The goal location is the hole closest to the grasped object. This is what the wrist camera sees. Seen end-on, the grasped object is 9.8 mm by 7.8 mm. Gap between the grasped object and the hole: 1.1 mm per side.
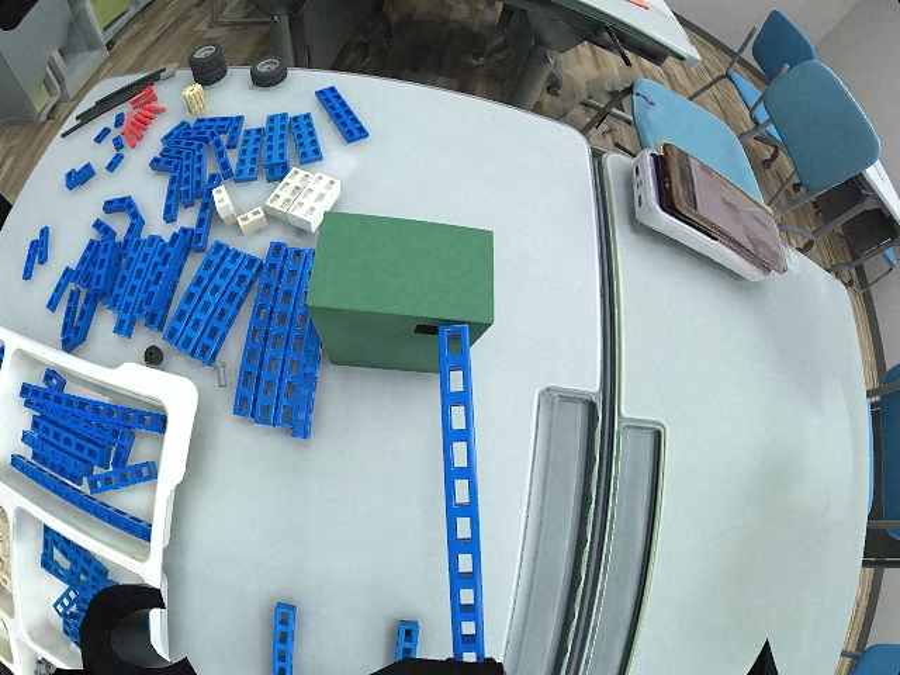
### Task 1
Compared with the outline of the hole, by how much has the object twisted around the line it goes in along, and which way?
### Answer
Anticlockwise, 15.4°.
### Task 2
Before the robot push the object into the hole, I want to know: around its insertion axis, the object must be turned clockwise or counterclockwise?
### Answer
Clockwise
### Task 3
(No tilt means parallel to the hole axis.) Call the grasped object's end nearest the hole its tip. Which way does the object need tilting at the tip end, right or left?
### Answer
Right
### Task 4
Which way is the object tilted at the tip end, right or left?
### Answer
Left
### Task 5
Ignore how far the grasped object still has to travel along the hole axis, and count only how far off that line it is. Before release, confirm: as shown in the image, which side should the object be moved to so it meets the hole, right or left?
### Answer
Left
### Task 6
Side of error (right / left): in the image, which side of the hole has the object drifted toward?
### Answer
Right
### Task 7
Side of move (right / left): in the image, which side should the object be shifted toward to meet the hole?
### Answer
Left
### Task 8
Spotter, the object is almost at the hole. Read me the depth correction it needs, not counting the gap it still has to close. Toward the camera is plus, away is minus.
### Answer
-5.6 mm
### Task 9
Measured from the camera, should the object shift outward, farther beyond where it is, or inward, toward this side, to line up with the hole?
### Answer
Outward
